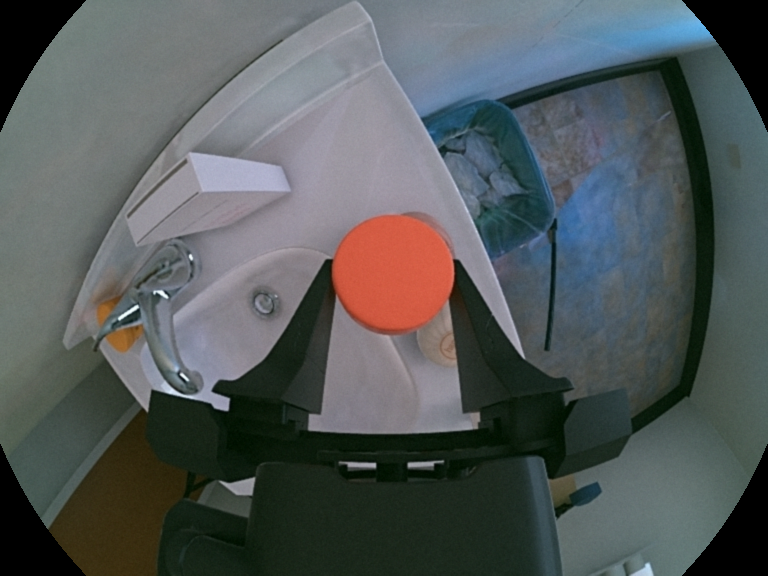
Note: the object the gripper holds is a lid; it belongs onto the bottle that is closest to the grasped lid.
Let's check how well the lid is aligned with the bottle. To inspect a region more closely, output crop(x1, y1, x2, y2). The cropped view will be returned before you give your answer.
crop(300, 160, 520, 380)
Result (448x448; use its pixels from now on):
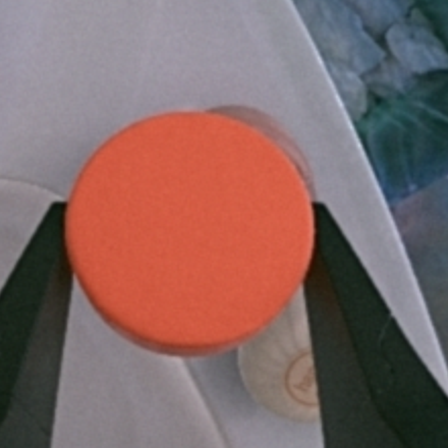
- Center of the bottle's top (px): (236, 215)
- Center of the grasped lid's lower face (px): (188, 243)
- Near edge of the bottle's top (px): (240, 133)
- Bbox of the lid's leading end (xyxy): [75, 141, 299, 357]
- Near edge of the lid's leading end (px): (189, 141)
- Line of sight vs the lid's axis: 17.1°
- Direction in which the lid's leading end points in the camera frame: [0.00, 0.27, 0.96]
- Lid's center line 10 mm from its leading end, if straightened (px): (185, 258)
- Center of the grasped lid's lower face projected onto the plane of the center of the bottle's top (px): (193, 209)
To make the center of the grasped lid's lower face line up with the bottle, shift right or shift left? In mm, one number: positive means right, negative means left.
12
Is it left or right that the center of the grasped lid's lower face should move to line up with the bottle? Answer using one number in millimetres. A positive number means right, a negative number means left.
12
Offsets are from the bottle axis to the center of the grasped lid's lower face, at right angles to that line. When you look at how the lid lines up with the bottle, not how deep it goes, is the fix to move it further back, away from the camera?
Yes
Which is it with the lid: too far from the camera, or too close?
Too close to the camera, 1 mm.
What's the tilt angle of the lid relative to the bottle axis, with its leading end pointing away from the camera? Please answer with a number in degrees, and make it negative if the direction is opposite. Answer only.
37.8
